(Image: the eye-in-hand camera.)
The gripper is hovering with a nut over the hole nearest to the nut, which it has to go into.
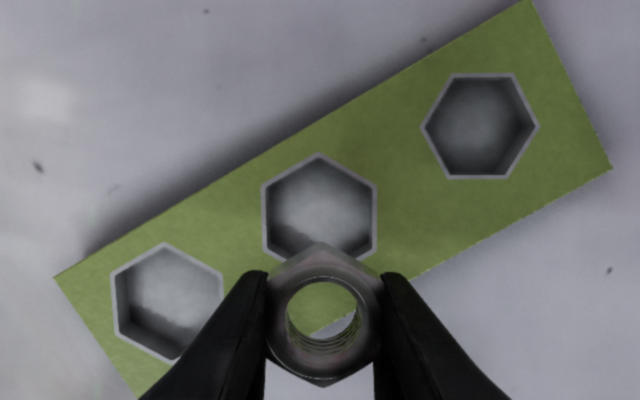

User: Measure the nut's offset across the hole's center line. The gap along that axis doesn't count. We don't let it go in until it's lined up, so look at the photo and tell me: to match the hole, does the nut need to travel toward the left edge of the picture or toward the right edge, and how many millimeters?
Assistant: Toward the left edge, 1 mm
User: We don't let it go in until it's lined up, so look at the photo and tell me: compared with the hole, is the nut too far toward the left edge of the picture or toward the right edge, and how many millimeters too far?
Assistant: Toward the right edge, 1 mm
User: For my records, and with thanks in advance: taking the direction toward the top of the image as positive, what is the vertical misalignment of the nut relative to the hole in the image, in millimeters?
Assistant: -13 mm
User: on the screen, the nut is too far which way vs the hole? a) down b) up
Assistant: a
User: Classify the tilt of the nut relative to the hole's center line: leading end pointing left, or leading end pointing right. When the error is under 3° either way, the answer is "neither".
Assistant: neither
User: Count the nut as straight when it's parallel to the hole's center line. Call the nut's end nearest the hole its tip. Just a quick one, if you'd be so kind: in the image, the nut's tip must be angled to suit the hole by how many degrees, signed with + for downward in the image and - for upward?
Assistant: -5°
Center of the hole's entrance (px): [319, 218]
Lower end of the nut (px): [321, 302]
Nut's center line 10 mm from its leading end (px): [322, 318]
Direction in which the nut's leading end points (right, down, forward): [-0.01, -0.07, 1.00]
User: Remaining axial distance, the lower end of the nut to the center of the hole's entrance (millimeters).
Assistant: Unclear from nearly end-on: about 18 to 31 mm. A side view would settle it.
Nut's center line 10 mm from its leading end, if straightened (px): [322, 322]
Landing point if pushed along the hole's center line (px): [321, 268]
